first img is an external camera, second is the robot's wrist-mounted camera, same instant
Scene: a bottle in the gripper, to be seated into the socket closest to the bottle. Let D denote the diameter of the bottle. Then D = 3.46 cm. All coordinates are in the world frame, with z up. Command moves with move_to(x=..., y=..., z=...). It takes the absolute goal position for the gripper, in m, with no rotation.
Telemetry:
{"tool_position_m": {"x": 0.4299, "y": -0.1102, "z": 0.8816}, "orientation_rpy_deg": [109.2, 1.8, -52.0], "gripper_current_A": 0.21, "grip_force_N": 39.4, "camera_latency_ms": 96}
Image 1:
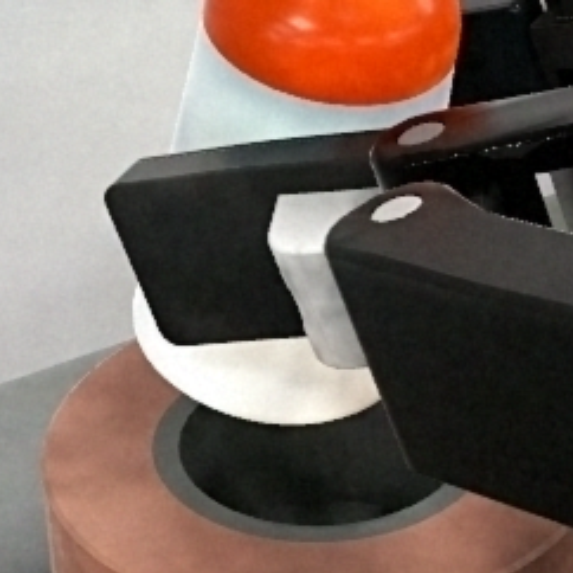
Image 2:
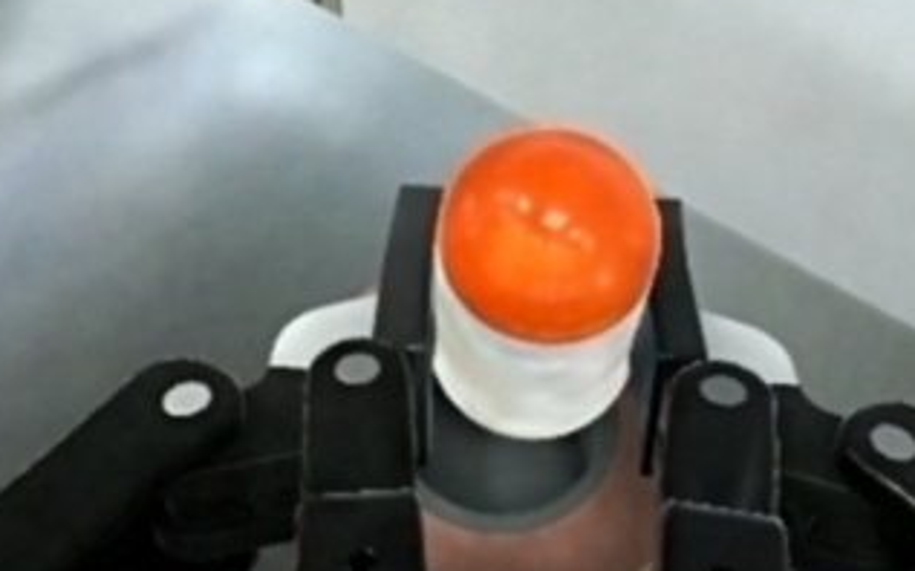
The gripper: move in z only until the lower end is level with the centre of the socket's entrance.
move_to(x=0.4299, y=-0.1102, z=0.8718)
